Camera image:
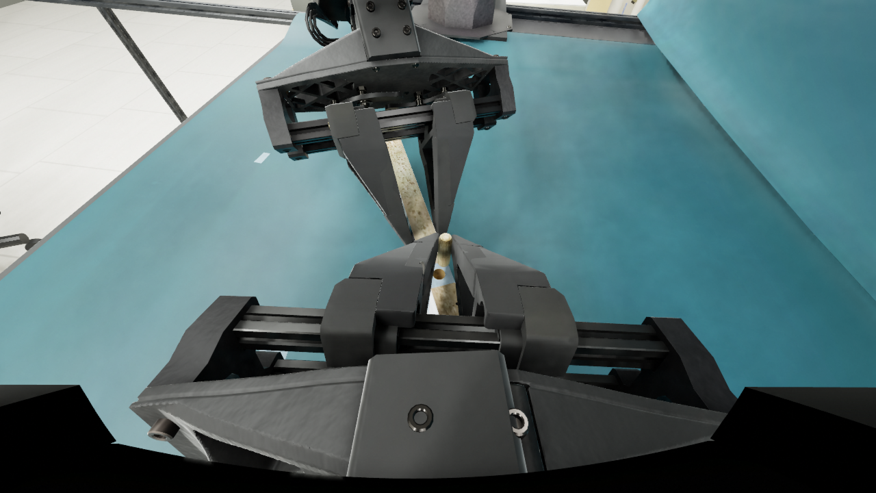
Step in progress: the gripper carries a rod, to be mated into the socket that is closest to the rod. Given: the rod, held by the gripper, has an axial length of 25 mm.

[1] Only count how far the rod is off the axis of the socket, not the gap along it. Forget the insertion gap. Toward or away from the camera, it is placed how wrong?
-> Too far away from the camera

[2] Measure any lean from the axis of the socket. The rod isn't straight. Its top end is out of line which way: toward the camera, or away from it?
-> away

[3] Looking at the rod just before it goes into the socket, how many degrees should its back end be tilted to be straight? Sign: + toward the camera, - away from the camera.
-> +4°

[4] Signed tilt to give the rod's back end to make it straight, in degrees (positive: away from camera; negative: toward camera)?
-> -4°

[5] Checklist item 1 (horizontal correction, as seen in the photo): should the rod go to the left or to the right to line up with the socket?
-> Left

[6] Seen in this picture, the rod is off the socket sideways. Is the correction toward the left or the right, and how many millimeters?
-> Toward the left, 2.1 mm
